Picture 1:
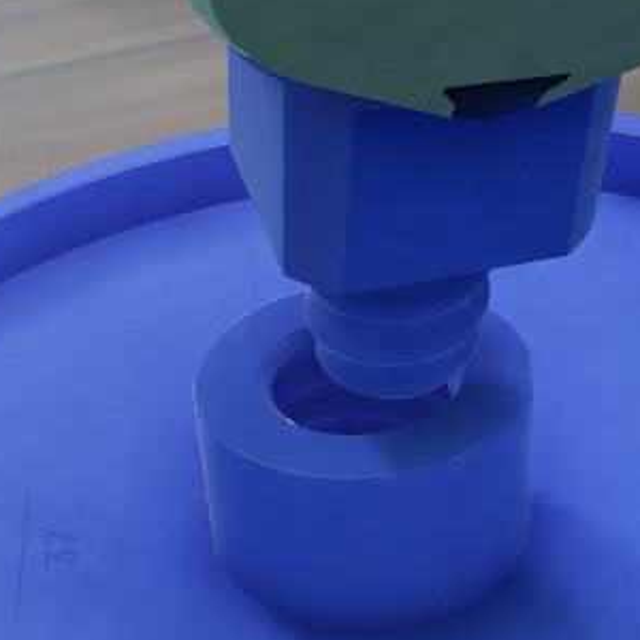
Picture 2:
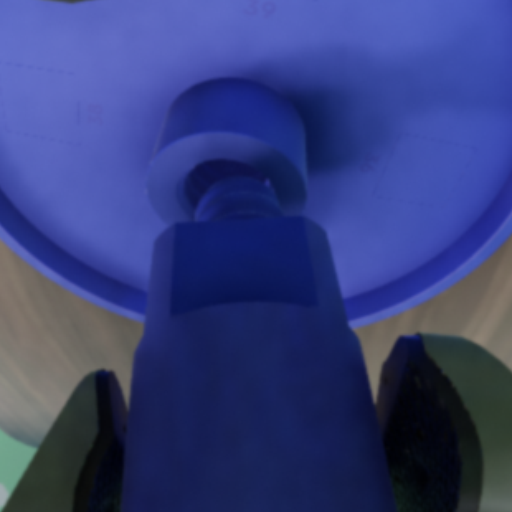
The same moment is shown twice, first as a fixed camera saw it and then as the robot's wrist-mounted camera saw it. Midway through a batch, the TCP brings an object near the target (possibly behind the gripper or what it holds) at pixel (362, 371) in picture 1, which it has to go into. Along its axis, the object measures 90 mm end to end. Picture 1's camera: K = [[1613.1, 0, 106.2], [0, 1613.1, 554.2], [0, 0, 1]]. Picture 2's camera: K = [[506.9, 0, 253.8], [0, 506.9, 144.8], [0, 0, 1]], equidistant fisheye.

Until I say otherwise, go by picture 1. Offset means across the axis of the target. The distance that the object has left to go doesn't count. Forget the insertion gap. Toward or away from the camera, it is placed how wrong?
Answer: Too much toward the camera
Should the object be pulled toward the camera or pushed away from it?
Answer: pushed
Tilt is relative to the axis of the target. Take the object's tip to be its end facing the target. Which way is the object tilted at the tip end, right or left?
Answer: Left
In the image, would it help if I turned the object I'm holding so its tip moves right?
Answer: Yes
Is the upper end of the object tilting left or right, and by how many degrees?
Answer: Right, 5 degrees
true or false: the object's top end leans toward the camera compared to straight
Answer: true
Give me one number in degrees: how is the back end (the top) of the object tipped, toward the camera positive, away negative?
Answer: +6°
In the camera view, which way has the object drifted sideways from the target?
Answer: To the right
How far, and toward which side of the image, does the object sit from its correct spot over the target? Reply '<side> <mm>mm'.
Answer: right 3mm
